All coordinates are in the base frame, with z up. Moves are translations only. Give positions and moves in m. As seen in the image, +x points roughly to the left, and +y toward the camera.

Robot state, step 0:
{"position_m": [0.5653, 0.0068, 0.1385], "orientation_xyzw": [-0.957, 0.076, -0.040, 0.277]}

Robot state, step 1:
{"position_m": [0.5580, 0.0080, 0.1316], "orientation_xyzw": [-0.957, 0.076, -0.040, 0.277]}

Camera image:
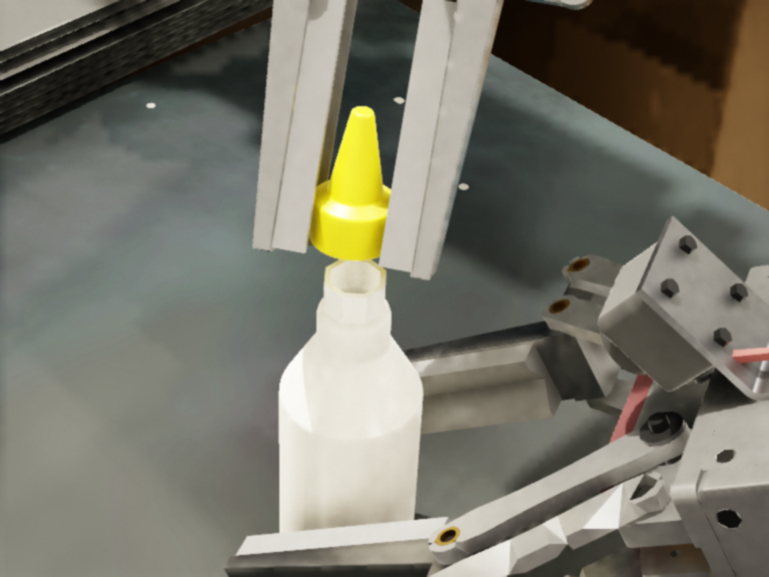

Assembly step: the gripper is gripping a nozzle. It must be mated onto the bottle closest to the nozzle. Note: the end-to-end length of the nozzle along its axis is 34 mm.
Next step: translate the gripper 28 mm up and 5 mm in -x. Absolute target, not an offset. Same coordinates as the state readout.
[0.5530, 0.0080, 0.1596]

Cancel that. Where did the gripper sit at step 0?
[0.5653, 0.0068, 0.1385]

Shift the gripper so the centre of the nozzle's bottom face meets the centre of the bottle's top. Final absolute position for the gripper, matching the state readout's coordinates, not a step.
[0.5567, 0.0108, 0.1224]
